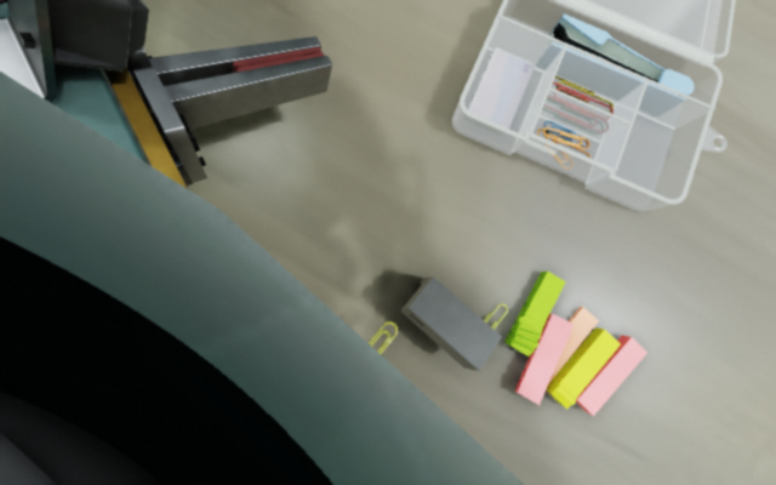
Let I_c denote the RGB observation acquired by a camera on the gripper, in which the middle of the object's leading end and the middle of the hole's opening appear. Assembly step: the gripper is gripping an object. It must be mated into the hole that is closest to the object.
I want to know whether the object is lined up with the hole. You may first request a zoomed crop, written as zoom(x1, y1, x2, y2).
zoom(330, 240, 460, 370)
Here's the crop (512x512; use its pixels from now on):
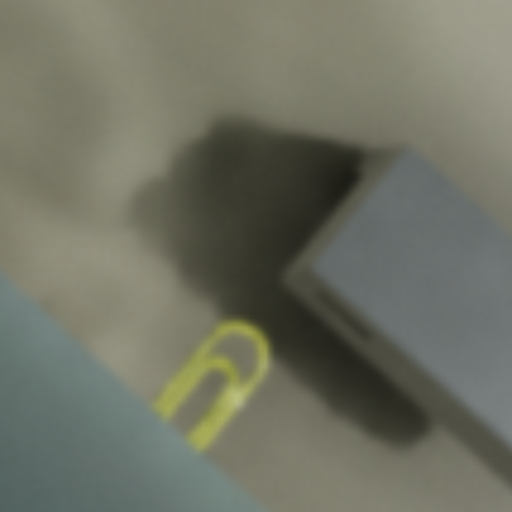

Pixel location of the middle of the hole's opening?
[344, 316]

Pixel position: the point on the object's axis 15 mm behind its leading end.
[181, 421]

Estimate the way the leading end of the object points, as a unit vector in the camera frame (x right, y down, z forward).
[0.65, -0.72, 0.23]

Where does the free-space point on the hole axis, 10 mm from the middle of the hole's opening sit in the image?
[296, 377]

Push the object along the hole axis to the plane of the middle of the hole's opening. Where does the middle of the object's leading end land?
[297, 279]

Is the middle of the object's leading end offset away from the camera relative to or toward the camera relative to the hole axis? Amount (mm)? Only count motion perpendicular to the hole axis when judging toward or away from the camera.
Can't tell exactly from this view: somewhere between 5.0 mm toward and 8.0 mm away. I'd look again from closer, or from another side.

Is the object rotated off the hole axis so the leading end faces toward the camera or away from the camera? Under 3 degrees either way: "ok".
toward

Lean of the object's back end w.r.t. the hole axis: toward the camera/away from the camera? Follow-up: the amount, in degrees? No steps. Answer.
away, 6.1 degrees

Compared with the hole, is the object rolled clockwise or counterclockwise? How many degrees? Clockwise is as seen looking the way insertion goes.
Hard to tell from this view: somewhere between 14.0 degrees clockwise and 20.0 degrees counterclockwise. I'd look again from closer, or from another side.
